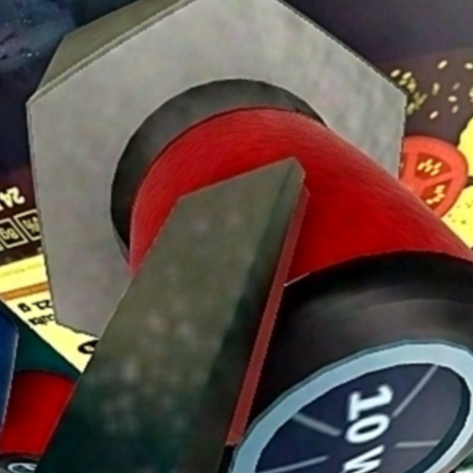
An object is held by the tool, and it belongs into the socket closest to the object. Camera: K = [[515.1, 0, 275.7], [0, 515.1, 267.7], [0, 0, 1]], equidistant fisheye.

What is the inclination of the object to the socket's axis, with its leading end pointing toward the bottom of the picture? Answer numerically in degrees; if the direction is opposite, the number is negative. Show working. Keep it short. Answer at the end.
Leading end at [251, 221]
50 mm back along its center line: [301, 319]
If it were straight, that would be at [318, 295]
The difference has a component of 22.0 px toward the bottom of the picture
At about 3.73 px/mm, that's 22.0 / 3.73 = 5.9 mm
Its rear end leans asin(5.9 / 50) = 7° that way, so its leading end points toward the top of the picture
So: -7

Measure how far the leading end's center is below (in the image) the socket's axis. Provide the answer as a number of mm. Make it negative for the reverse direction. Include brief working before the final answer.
Leading end at [251, 221], socket at [235, 202]
Gap along the axis ≈ 7.2 mm
Pushed straight in, it lands at [244, 213]
Its miss has a component of 12.6 px toward the bottom of the picture
Scale that way ≈ 2.93 px/mm
Offset = 12.6 / 2.93 = 4.3 mm
So: 4.3

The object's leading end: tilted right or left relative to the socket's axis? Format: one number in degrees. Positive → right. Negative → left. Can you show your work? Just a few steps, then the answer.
Leading end at [251, 221]
50 mm back along its center line: [301, 319]
If it were straight, that would be at [318, 295]
The difference has a component of 15.9 px left
At about 4.04 px/mm, that's 15.9 / 4.04 = 3.9 mm
Its rear end leans asin(3.9 / 50) = 4° that way, so its leading end points right
So: 4
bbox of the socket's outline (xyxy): [111, 79, 345, 310]
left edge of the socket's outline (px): [111, 219]
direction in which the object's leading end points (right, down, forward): [-0.27, -0.53, 0.80]
